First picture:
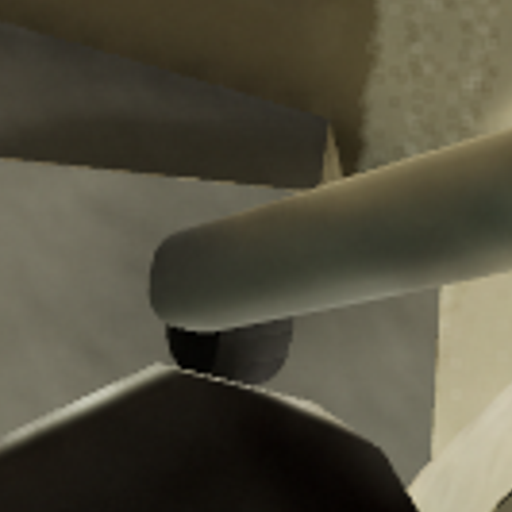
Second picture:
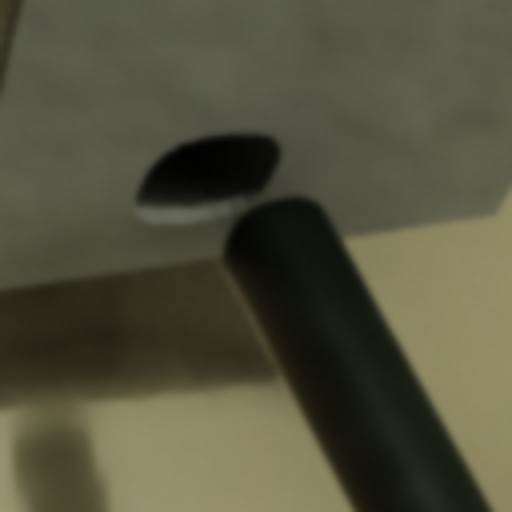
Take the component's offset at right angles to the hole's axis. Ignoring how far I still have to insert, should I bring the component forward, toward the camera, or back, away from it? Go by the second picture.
I should bring it forward.
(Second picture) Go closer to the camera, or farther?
Closer.
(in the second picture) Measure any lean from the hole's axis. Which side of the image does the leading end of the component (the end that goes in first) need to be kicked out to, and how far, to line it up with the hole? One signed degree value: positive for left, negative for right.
-6°
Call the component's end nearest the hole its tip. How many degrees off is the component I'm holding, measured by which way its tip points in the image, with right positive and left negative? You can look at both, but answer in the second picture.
-6°
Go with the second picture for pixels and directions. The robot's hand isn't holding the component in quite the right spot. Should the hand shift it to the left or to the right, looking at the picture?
It should shift it to the left.
